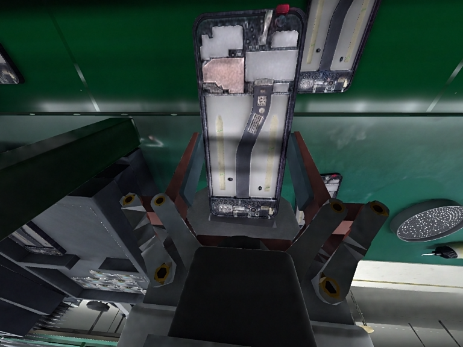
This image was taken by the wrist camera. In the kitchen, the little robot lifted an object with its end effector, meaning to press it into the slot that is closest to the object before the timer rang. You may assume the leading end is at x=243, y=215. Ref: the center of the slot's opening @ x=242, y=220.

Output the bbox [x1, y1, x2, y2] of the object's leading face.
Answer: [214, 212, 272, 219]
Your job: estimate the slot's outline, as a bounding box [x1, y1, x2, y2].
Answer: [208, 213, 276, 228]
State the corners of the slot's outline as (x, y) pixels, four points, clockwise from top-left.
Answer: x=210, y=213, x=275, y=220, x=276, y=228, x=208, y=220
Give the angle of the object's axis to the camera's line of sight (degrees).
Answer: 49 degrees
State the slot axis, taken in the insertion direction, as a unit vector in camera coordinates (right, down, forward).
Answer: [-0.08, 0.82, 0.56]
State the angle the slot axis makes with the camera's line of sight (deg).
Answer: 39 degrees
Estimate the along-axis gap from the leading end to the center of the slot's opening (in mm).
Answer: 7.9 mm
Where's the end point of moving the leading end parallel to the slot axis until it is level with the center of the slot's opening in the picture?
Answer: x=242, y=220
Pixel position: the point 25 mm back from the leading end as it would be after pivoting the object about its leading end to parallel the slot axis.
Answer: x=246, y=200
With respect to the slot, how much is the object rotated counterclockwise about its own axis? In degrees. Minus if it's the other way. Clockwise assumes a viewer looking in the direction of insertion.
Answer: -1
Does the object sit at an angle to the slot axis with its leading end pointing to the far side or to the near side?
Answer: Near side
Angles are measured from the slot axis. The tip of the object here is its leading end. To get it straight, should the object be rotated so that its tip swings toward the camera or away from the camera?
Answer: Away from the camera
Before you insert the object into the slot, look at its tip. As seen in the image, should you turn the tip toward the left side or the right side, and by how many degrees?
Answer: The left side, 7 degrees
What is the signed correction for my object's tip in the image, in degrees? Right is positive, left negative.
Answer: -7°
